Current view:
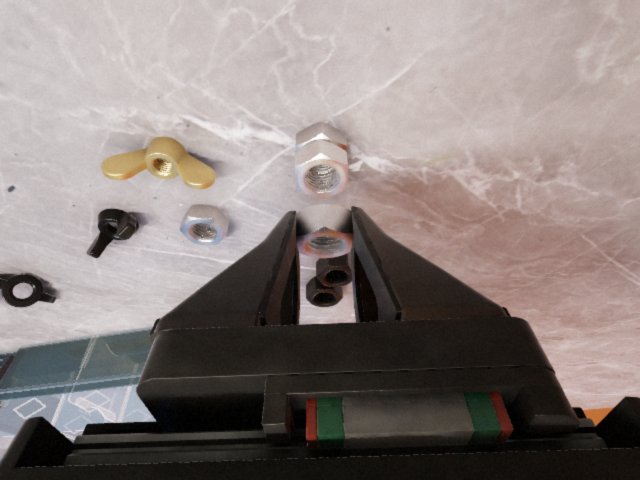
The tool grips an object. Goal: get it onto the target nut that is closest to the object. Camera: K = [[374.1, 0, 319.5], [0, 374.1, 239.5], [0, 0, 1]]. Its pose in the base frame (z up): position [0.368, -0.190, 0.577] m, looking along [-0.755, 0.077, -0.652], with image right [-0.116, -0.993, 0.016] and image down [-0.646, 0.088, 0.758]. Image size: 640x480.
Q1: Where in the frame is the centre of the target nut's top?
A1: x=321, y=179
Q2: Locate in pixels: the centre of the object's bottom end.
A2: x=324, y=219
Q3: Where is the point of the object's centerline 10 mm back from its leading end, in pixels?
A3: x=325, y=242
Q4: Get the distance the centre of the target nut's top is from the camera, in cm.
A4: 16.9 cm
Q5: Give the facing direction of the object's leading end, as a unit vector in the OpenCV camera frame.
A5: [-0.03, -0.89, 0.45]
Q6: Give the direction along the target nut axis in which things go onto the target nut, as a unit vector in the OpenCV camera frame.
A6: [-0.02, -0.76, 0.65]
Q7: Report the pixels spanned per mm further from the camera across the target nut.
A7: 1.7
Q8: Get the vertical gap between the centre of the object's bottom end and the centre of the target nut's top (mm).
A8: 27 mm
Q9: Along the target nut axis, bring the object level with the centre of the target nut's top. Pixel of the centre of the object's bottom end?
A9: x=322, y=174
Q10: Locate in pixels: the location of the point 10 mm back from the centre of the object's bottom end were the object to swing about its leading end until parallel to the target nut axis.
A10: x=324, y=238
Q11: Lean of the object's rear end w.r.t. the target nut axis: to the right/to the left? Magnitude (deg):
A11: 0°
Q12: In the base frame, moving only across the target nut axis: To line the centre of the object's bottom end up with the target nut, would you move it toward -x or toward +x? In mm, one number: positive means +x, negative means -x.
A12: -2
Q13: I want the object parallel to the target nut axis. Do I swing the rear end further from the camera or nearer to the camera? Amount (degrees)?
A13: nearer, 14°
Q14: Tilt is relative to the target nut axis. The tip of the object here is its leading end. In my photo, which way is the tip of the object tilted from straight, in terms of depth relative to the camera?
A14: Toward the camera
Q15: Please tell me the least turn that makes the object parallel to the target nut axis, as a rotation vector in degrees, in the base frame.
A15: [1, 14, 0]
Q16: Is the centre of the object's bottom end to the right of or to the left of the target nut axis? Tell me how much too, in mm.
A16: right, 1 mm
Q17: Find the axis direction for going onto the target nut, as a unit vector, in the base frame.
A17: [0.00, 0.00, -1.00]
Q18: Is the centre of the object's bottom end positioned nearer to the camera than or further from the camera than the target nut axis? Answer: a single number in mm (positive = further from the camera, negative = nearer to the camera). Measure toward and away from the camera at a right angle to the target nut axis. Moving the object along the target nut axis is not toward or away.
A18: -3
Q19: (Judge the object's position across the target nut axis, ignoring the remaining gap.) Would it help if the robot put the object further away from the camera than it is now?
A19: Yes
